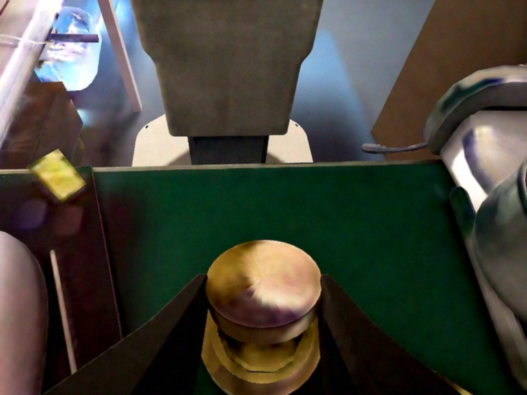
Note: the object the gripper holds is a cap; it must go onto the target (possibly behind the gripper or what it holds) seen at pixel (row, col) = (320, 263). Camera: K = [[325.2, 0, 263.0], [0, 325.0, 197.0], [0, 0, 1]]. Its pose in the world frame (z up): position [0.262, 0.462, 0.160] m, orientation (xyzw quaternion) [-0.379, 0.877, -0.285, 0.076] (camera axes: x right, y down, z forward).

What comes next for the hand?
Tilt the cap's rear end 12° right and 21° toward the camera, pivoting on its leading end. Move the cap 2.7 mm right and 6.3 mm toward the camera. Then push it straight on.

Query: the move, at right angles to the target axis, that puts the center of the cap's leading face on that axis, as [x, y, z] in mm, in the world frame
[-5.3, 4.3, 0.0]

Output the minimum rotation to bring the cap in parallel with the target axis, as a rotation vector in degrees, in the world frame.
[-13, -21, 0]

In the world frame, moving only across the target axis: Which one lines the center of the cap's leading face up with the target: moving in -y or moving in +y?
+y

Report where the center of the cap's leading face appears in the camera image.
(264, 294)

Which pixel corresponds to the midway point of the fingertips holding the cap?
(263, 287)

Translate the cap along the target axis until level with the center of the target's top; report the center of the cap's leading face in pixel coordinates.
(261, 302)
